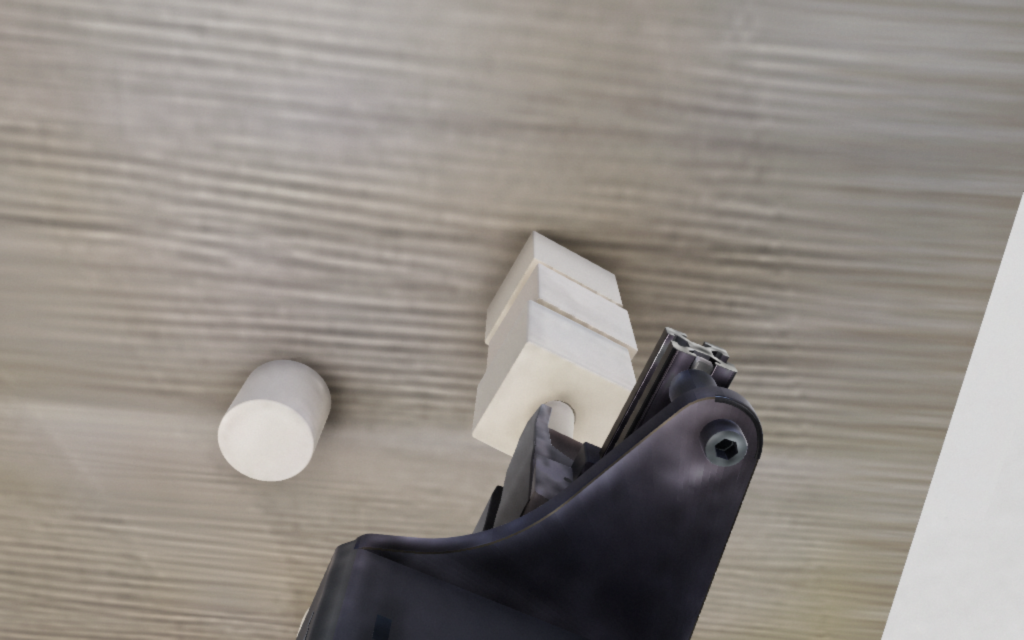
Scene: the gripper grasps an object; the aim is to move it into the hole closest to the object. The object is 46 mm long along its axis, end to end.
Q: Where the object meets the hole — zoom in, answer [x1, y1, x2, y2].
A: [510, 350, 620, 460]
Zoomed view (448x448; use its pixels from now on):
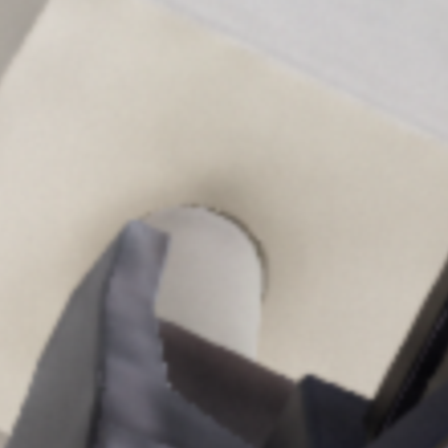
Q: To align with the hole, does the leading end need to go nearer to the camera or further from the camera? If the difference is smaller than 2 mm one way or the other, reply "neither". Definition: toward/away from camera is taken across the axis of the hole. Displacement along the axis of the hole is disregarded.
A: Further
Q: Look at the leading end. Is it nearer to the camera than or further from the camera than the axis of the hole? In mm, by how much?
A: 2.5 mm nearer
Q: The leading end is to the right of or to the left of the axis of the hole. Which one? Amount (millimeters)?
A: 0.0 mm
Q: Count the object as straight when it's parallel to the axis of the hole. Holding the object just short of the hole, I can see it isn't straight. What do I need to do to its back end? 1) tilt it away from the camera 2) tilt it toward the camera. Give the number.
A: 1
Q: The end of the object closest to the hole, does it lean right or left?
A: It leans right.
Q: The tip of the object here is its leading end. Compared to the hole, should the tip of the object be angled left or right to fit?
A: Left.
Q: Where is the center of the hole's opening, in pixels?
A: [187, 278]
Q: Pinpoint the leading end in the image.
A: [186, 274]
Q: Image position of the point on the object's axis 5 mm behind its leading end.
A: [182, 308]
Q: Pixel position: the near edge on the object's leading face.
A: [183, 203]
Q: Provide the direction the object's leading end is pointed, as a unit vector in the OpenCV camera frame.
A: [0.09, -0.28, 0.96]
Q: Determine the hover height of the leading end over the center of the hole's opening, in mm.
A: 4.3
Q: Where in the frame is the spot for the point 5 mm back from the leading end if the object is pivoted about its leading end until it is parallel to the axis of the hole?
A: [189, 316]
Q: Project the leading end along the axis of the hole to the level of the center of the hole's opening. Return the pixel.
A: [184, 239]
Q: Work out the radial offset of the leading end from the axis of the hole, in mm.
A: 2.5
